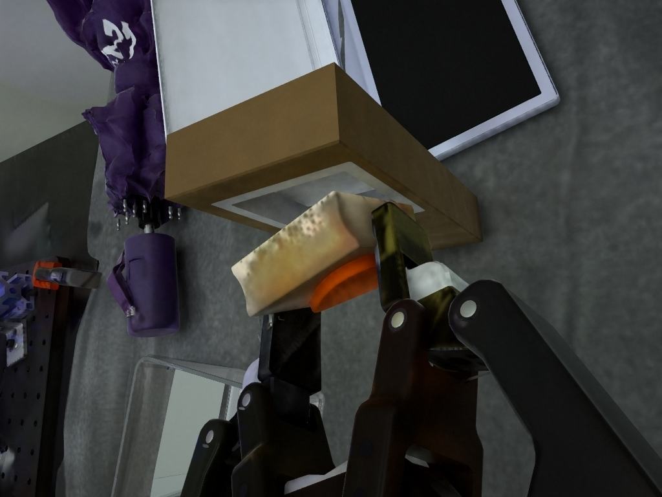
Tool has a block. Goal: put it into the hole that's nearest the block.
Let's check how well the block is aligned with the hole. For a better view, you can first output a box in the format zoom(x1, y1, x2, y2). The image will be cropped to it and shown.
zoom(130, 20, 540, 430)
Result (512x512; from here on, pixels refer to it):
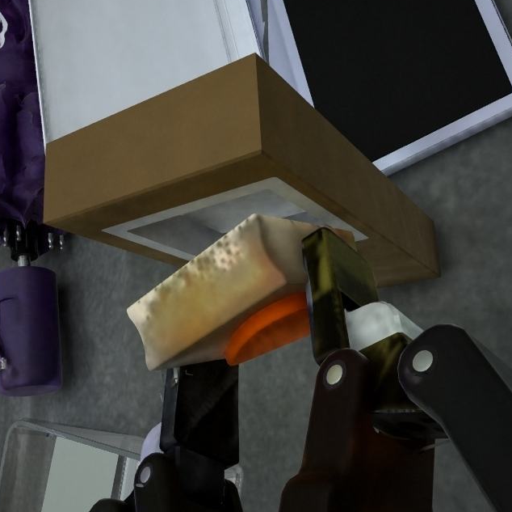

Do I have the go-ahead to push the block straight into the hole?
No. Swing the block's tail end 20° left and 4° farther from the camera, pivoting on its leading end. Turn it 6° clockwise, as seen from its tail end. Move the block 25.1 mm farther from the camera. Then guide it straight in.

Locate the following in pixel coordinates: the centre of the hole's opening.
[242, 234]

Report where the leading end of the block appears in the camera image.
[243, 267]

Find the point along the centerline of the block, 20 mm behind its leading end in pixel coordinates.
[272, 331]

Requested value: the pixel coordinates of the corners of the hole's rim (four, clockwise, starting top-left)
[125, 231], [268, 188], [348, 237], [224, 266]

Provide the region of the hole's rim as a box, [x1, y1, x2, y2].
[125, 188, 348, 266]

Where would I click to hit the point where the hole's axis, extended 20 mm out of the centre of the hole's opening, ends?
[245, 293]

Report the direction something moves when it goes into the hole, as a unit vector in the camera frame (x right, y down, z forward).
[-0.05, -0.97, 0.24]

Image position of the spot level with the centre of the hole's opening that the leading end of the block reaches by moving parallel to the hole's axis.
[240, 206]

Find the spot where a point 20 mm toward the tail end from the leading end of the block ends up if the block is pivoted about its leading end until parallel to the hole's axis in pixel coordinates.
[247, 338]

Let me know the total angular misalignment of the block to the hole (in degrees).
20°
